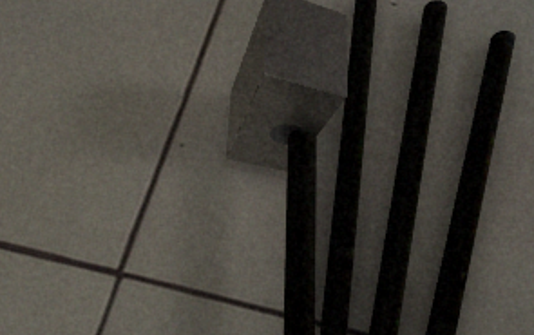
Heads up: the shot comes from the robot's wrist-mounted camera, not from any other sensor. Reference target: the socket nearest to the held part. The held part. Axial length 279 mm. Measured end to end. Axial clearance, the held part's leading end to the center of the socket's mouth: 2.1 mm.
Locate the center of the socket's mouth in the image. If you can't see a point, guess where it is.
(287,134)
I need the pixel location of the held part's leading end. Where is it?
(302,137)
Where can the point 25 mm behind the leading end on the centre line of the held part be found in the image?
(302,173)
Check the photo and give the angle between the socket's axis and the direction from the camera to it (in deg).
57°
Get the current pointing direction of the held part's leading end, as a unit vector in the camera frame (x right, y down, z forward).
[0.02, -0.96, 0.27]
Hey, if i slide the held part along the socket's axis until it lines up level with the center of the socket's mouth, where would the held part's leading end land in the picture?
(302,134)
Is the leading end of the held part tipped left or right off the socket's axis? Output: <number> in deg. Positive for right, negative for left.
0
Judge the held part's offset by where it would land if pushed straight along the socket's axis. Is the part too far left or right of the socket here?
right
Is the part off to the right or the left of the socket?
It's off to the right.
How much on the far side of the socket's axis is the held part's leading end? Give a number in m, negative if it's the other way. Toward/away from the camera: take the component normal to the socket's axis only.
-0.0003
